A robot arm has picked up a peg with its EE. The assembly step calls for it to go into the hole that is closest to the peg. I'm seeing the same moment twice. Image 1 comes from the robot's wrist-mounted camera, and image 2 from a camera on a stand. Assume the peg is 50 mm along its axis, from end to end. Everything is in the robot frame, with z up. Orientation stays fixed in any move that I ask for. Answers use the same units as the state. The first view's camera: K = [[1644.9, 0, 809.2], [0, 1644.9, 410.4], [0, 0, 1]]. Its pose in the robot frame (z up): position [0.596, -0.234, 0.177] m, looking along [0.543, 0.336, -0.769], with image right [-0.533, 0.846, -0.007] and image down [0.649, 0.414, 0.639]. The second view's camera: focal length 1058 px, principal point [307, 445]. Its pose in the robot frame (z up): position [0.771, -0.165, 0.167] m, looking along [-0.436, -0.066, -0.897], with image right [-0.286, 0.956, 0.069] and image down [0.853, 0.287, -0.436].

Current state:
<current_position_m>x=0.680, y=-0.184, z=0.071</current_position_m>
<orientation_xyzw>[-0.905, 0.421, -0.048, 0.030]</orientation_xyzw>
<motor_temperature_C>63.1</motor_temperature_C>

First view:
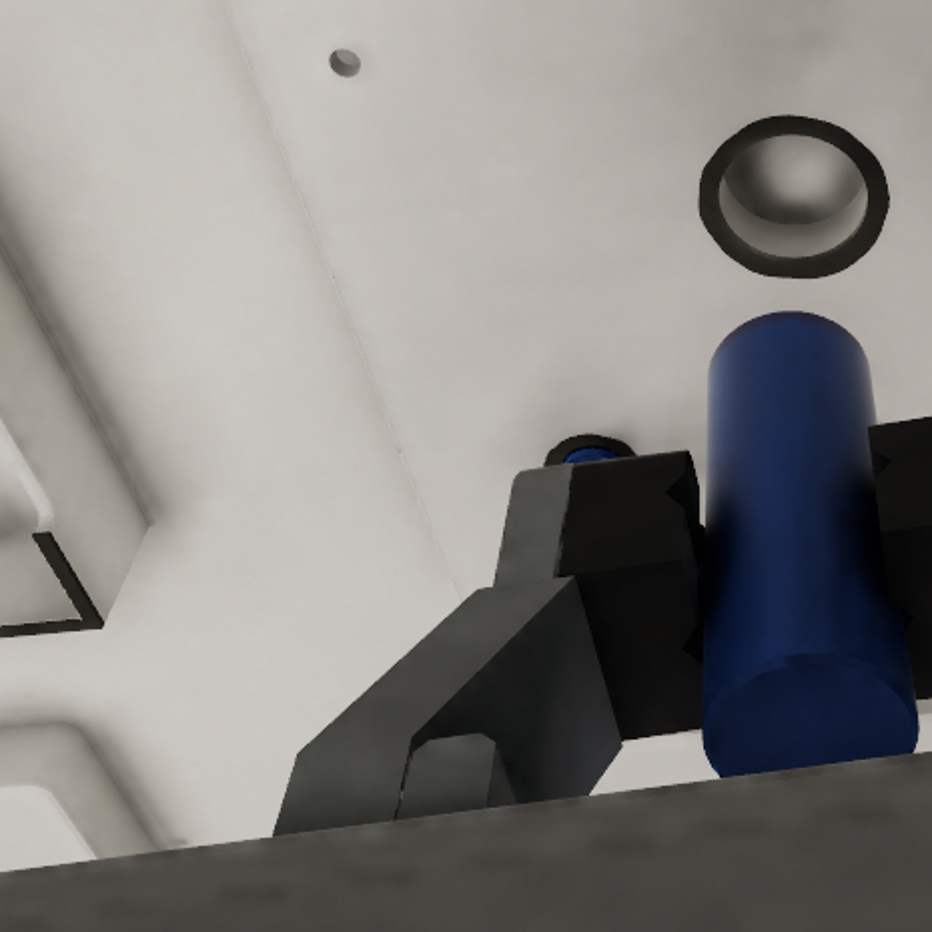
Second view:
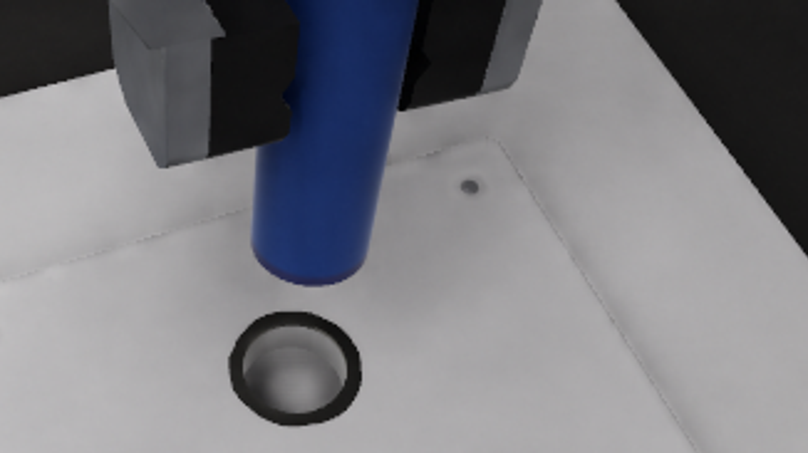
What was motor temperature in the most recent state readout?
63.1 C

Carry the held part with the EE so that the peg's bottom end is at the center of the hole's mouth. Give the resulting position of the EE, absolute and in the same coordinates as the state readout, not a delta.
x=0.680, y=-0.184, z=0.038

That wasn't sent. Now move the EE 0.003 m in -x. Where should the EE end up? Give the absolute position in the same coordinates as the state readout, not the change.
x=0.677, y=-0.184, z=0.071
